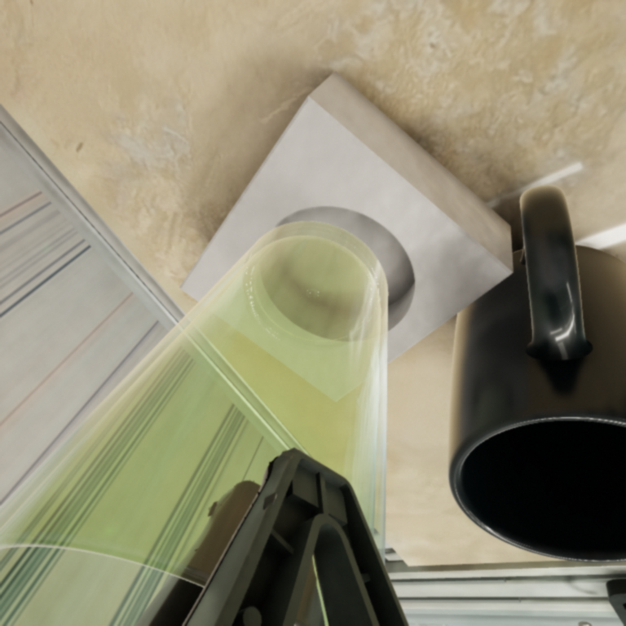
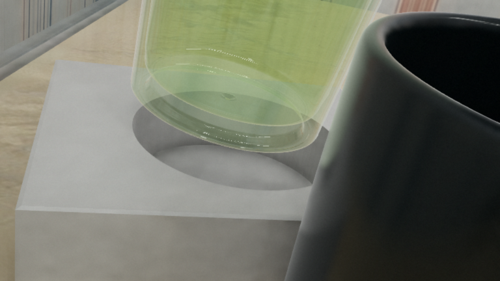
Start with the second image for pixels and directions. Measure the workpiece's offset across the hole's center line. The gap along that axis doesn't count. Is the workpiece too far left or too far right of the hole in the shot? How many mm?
Left, 5.8 mm

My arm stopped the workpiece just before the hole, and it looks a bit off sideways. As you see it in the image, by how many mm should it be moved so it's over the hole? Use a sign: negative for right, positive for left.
-5.8 mm

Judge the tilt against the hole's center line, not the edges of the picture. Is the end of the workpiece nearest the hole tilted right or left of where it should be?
left

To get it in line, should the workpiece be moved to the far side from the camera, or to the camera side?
To the camera side, 3.6 mm.

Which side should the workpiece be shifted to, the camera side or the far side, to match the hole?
The camera side, 3.6 mm.

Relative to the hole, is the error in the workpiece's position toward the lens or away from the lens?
Away from the lens
